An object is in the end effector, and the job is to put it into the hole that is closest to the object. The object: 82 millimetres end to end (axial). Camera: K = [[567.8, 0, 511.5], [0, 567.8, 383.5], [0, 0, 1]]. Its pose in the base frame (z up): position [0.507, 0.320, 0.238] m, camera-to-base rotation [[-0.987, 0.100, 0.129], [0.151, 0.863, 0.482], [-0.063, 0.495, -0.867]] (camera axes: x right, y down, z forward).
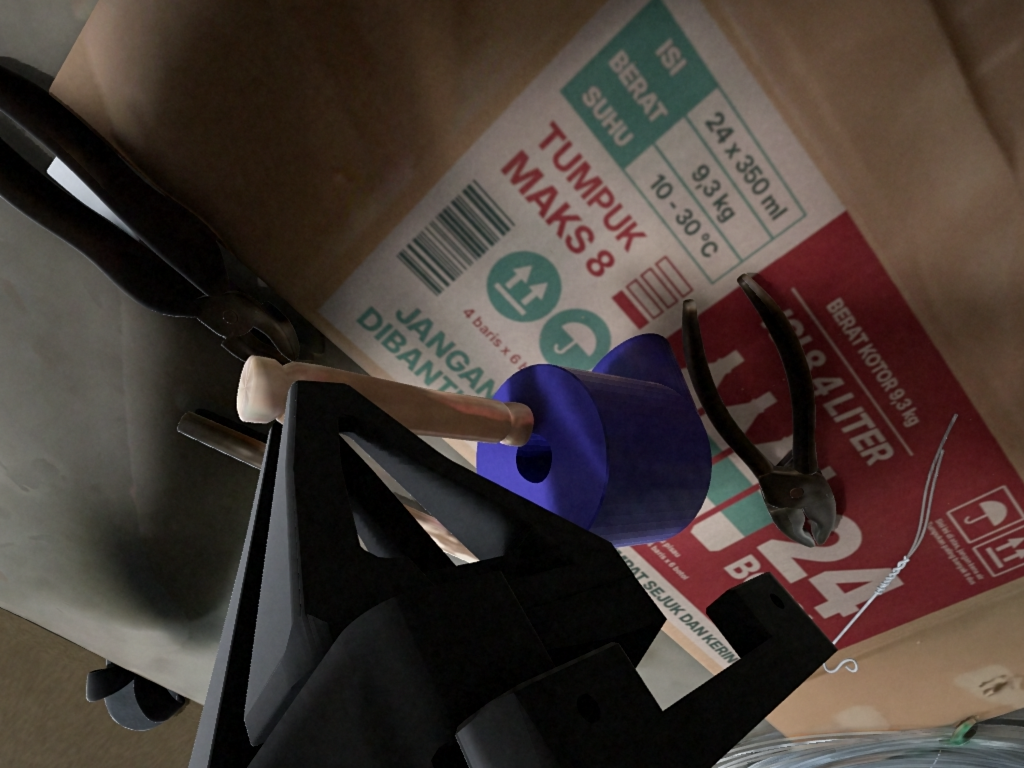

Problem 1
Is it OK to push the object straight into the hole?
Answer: No. Tilt the object's tail end 3° toward the bottom of the picture and 4° toward the viewer, pivoting on its leading end. Shift the object 10.3 mm toward the bottom of the picture and 4.6 mm toward the viewer. Then push it straight in.

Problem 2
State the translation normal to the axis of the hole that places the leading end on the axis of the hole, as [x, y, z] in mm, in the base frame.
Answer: [-2.1, 6.8, 8.7]

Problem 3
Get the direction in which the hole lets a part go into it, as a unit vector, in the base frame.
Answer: [-0.65, 0.52, -0.56]
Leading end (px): [519, 424]
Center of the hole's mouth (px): [533, 458]
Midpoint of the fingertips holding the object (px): [308, 405]
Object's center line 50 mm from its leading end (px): [373, 404]
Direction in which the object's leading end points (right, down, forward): [0.79, 0.15, 0.59]
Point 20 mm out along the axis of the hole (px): [483, 456]
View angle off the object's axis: 52°
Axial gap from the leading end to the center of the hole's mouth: 2.2 mm
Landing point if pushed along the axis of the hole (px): [525, 425]
